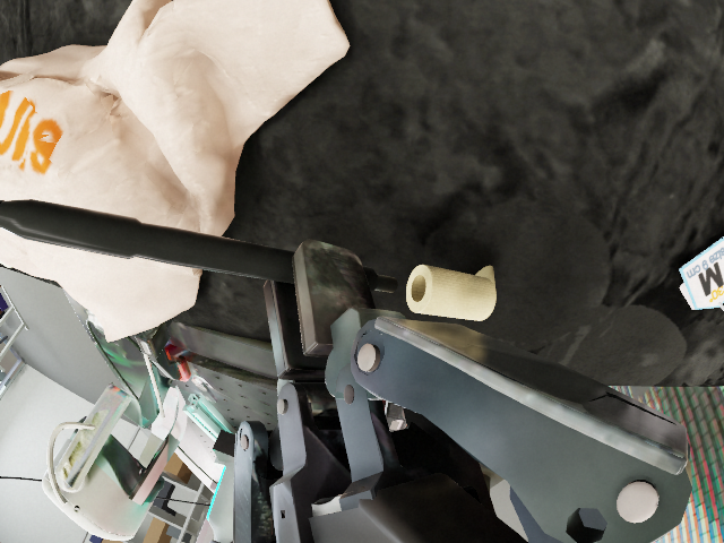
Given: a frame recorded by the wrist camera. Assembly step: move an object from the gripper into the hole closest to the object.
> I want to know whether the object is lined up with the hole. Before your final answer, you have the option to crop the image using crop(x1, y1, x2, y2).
crop(310, 240, 430, 360)
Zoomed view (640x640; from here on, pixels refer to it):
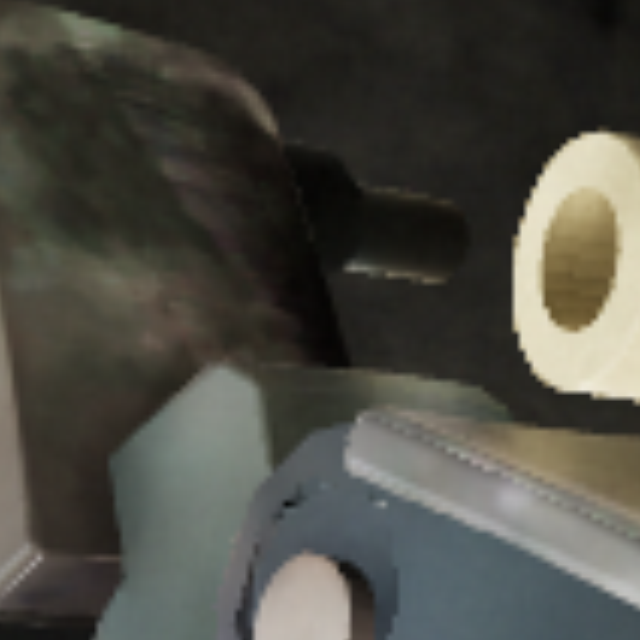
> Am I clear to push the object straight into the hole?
Not yet. Tilt the object's back end 17° away from the camera, pivoting on its leading end. Then slide it straight in.
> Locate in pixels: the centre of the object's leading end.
(439, 240)
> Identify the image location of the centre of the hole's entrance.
(578, 259)
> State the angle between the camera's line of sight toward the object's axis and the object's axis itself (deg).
46
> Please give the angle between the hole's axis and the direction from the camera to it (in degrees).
59
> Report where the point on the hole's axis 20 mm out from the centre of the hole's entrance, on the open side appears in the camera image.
(343, 218)
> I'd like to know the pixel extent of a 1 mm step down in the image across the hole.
13.1
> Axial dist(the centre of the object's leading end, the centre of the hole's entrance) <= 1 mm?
no
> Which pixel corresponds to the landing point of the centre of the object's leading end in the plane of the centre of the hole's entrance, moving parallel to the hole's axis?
(580, 264)
